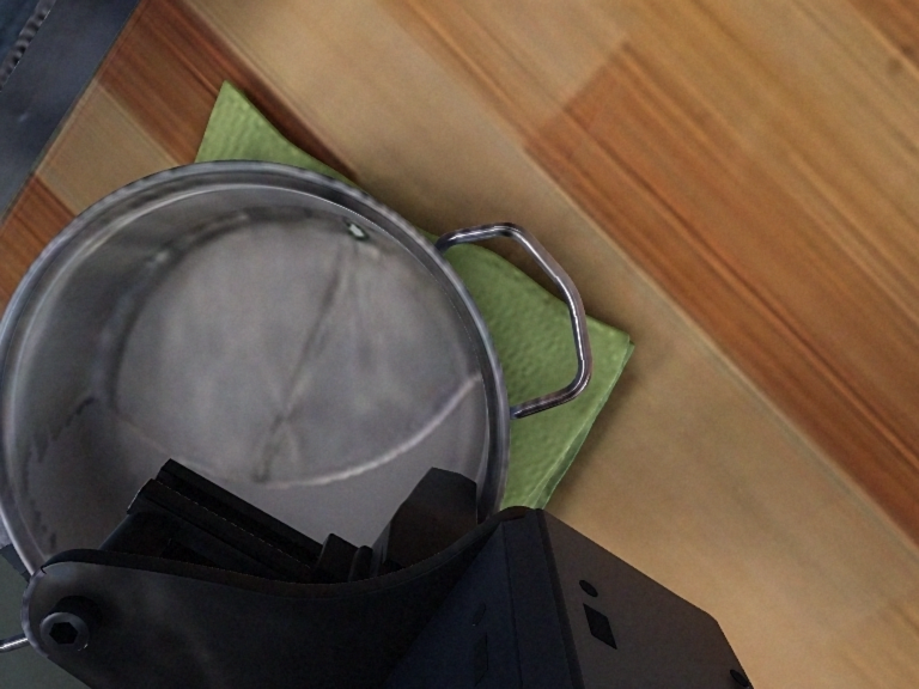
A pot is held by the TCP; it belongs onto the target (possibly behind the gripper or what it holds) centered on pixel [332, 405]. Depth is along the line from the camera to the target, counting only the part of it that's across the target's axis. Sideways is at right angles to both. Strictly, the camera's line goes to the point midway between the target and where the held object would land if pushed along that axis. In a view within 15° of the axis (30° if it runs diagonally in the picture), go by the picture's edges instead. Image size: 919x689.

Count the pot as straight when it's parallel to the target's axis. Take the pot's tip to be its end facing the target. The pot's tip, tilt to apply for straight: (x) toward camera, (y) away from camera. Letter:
x
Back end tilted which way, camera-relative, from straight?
Toward the camera.
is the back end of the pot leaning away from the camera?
no
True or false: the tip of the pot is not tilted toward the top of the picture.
True
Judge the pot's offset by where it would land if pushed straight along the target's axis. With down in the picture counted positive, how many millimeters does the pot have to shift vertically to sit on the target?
5.0 mm
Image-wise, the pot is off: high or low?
High
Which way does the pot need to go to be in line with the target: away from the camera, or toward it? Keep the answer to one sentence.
It needs to go toward the camera.
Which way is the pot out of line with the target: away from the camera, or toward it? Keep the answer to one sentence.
It is out of line away from the camera.
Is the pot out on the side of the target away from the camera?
Yes
